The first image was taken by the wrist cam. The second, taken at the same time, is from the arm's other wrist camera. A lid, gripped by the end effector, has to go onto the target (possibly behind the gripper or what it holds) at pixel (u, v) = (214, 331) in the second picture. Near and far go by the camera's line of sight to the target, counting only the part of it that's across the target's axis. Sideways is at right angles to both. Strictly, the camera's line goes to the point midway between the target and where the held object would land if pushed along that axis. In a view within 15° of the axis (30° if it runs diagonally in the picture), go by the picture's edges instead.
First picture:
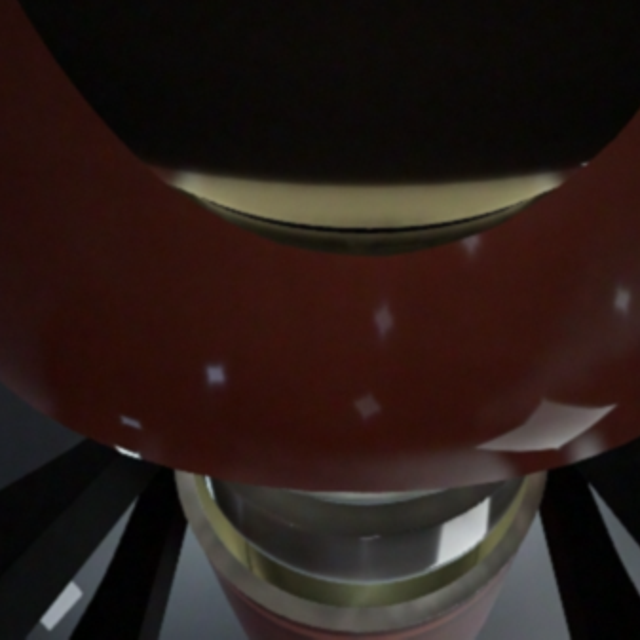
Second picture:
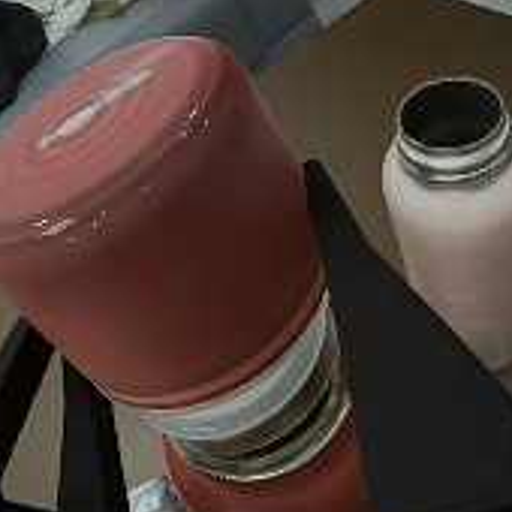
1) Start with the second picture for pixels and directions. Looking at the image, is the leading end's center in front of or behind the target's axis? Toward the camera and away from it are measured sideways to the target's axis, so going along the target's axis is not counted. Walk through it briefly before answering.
The second picture: leading end at (199,289), target at (214,331)
The first picture: leading end at (362,402), target at (364,402)
Let g be the gap along the axis, d the offset away from the second picture's camera, and s the offset to the right in the second picture
s ≈ 3.4 mm
In the second picture it looks 9.5 mm out along the axis: 0.64 g + 0.77 d - 0.02 s = 9.5
In the first picture it looks 0.0 mm out along the axis: 0.59 g - 0.71 d - 0.38 s = 0.0
Solving: g = 8.6 mm, d = 5.3 mm
=> Behind
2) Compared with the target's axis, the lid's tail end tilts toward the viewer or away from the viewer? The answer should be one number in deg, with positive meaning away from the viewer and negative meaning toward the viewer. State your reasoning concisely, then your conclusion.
Leading end at (199,289)
30 mm back along its center line: (131,195)
If it were straight, that would be at (132,202)
The difference has a component of 6.4 px away from the viewer
At about 2.93 px/mm, that's 6.4 / 2.93 = 2.2 mm
Its tail end leans asin(2.2 / 30) = 4° that way, so its leading end points toward the viewer
=> 4
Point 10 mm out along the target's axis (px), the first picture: (363,440)
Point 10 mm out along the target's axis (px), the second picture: (196,308)
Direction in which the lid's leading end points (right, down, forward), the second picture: [0.51, 0.64, 0.58]
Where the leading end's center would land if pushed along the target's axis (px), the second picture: (215,309)
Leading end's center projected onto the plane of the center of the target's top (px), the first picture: (362,370)
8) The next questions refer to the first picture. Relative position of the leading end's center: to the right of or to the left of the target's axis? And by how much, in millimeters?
Left, 0.4 mm
